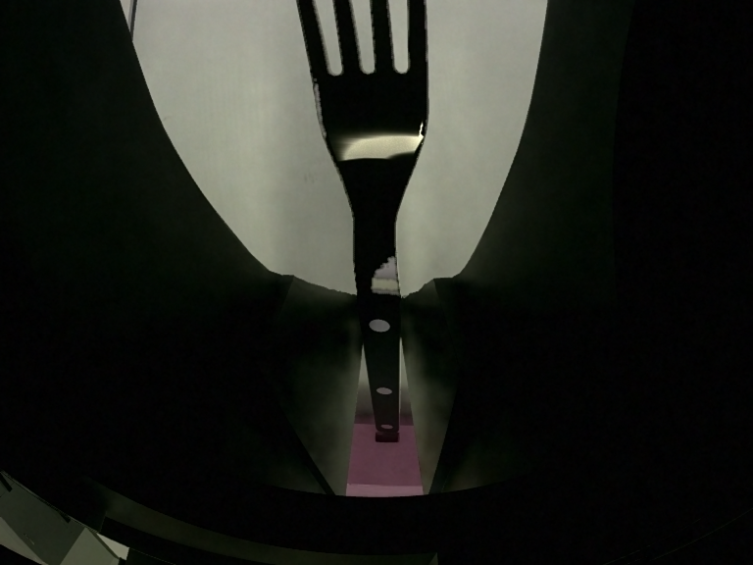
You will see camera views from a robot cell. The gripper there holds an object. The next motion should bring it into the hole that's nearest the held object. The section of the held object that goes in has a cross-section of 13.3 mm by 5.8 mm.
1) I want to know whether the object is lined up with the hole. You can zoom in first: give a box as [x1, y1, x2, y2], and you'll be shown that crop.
[350, 370, 450, 470]
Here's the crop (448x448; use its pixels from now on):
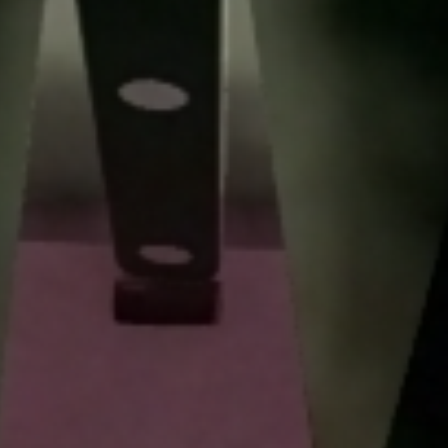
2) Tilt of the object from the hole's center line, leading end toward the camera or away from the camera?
away
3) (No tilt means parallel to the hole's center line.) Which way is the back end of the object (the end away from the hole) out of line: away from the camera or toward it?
Toward it
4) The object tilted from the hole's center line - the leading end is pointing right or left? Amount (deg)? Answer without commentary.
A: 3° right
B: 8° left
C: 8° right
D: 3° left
A
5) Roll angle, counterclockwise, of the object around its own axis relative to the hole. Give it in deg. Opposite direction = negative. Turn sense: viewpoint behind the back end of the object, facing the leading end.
-6
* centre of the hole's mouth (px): [167, 301]
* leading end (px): [170, 264]
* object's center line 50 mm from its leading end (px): [160, 105]
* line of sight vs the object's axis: 19°
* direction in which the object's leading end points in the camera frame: [0.05, 0.69, 0.73]
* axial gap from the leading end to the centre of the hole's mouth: 1.2 cm
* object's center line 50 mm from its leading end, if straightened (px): [195, 66]
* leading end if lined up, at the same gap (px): [172, 265]
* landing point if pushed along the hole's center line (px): [165, 300]
